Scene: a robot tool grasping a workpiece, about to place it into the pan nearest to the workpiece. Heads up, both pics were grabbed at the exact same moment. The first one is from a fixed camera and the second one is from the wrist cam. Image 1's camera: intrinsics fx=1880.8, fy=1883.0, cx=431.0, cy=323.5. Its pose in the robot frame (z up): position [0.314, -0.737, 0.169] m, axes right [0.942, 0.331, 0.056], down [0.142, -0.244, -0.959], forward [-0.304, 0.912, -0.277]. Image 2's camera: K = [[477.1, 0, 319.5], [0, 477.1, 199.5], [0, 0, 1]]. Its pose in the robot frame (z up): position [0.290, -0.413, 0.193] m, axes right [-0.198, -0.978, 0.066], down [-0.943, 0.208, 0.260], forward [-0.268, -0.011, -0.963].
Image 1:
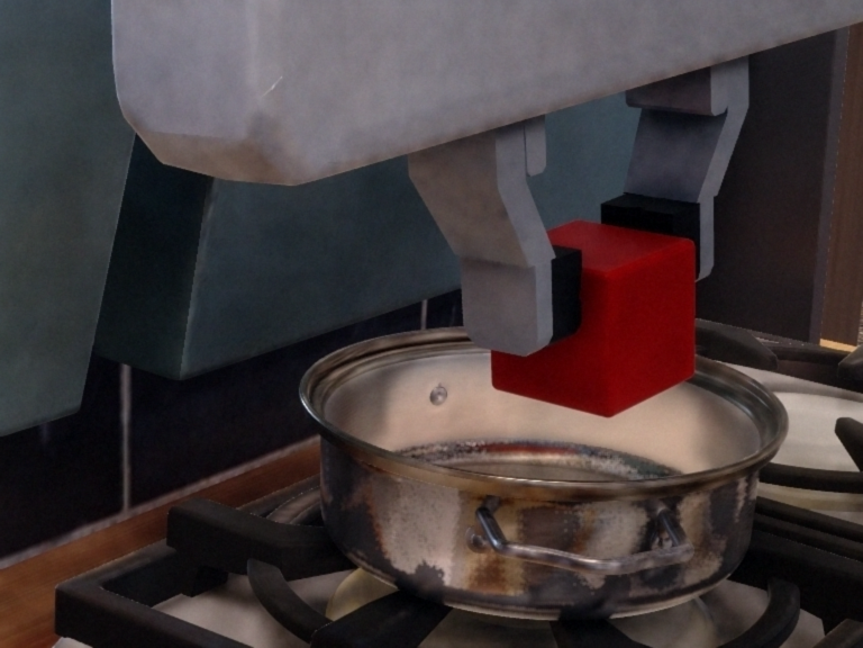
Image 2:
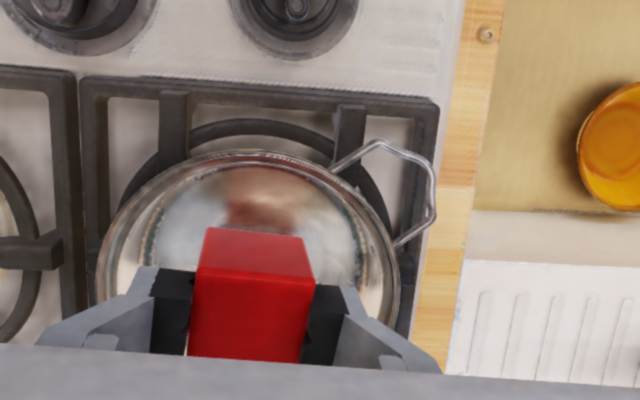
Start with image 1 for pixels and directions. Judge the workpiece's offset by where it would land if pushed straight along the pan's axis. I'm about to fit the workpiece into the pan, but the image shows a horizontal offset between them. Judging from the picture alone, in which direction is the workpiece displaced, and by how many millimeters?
Right, 9.9 mm.

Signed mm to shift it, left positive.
9.9 mm

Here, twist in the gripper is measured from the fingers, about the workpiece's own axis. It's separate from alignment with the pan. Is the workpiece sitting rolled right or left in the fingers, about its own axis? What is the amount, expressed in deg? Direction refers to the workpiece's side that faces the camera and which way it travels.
0°

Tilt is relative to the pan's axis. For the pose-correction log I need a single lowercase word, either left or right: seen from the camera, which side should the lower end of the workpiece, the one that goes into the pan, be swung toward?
left

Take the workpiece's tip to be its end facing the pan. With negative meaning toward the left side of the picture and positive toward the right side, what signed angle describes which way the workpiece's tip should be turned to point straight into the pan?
-5°

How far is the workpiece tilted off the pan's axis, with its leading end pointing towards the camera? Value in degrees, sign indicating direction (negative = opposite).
-2

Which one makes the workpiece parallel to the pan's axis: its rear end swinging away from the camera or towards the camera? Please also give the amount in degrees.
away, 2°

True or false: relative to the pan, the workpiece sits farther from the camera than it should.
False

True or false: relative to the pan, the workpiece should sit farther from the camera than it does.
True
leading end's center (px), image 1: (593, 384)
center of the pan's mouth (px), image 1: (542, 395)
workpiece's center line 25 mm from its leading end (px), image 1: (591, 263)
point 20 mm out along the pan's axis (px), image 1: (550, 300)
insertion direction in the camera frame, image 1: [-0.06, 0.96, 0.28]
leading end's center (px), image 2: (249, 274)
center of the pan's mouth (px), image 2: (251, 299)
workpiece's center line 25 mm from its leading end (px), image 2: (249, 318)
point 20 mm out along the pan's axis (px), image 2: (246, 331)
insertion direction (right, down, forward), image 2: [-0.07, -0.26, 0.96]
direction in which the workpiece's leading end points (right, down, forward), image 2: [-0.14, -0.32, 0.94]
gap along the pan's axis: 4.7 mm
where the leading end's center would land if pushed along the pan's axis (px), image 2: (250, 268)
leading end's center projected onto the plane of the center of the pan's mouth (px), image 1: (591, 407)
